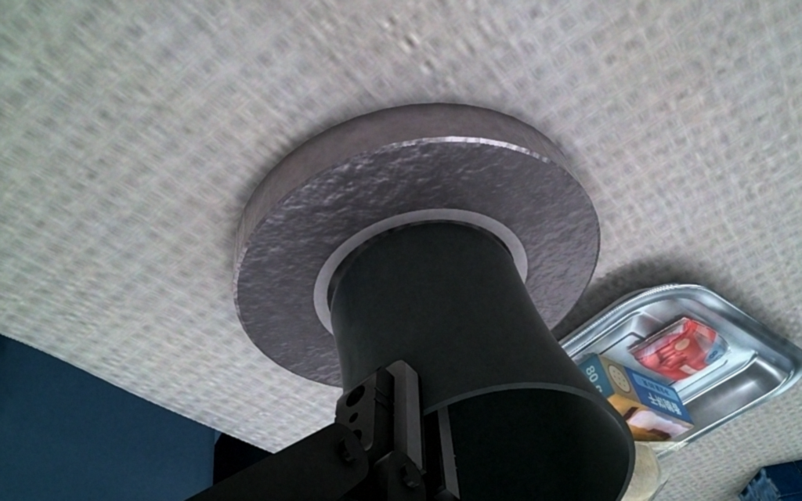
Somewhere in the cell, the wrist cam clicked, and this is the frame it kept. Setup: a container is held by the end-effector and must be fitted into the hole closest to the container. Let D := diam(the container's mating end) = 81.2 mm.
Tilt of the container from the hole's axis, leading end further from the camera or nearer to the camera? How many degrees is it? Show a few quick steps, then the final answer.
If it were straight, the container would be seen about 52° from end-on
It's seen about 38° from end-on
Its back end leans 52 - 38 = 14° nearer to the camera, so its leading end points further from the camera
Answer: further, 14 degrees
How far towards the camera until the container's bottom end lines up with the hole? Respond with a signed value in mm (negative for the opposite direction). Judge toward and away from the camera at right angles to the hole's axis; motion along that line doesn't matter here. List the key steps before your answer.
Leading end at (426, 304), hole at (422, 290)
Gap along the axis ≈ 9.4 mm
Pushed straight in, it lands at (422, 288)
Its miss has a component of 1.8 px nearer to the camera
Scale that way ≈ 1.48 px/mm
Offset = 1.8 / 1.48 = 1.2 mm
Answer: -1.2
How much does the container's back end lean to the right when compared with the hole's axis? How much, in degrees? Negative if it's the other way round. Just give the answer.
4
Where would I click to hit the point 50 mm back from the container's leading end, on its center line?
(457, 386)
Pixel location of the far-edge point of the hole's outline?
(435, 343)
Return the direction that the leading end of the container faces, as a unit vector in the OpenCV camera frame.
[-0.19, -0.51, 0.84]
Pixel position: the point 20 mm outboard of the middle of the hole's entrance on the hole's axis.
(431, 326)
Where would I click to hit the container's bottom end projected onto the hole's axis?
(426, 306)
